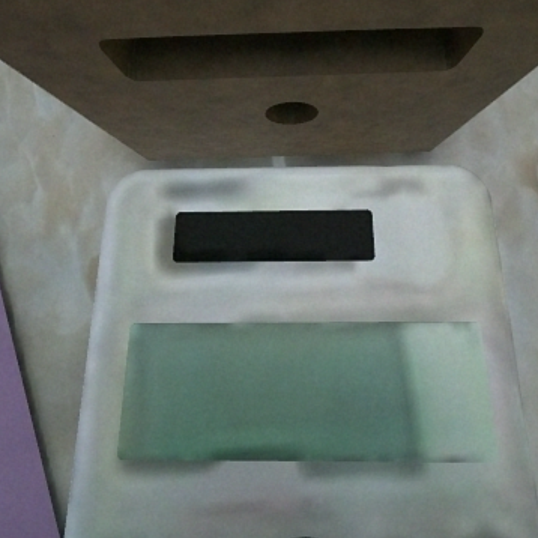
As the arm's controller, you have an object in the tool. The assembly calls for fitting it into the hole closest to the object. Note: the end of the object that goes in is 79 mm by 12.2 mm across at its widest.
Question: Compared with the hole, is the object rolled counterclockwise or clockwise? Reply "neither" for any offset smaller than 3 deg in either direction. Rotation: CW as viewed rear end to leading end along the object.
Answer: neither
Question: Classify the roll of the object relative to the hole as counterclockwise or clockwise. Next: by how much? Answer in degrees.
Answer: counterclockwise, 1 deg
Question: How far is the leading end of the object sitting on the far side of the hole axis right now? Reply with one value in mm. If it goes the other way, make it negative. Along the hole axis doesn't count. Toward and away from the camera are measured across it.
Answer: 0
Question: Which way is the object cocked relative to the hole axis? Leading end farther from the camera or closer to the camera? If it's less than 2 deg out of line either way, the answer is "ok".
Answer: farther
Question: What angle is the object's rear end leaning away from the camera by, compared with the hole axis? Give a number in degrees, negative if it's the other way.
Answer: -4
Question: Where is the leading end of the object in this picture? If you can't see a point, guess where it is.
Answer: (295, 172)
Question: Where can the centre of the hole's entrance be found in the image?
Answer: (290, 56)
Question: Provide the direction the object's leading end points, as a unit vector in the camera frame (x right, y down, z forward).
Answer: [-0.01, -0.97, 0.24]
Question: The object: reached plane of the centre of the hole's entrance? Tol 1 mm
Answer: no
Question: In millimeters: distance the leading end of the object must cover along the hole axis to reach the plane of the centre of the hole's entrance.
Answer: 28 mm
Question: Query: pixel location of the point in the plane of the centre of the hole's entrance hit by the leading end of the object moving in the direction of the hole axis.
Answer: (291, 56)
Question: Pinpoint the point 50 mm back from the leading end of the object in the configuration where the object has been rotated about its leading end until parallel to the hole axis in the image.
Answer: (304, 420)
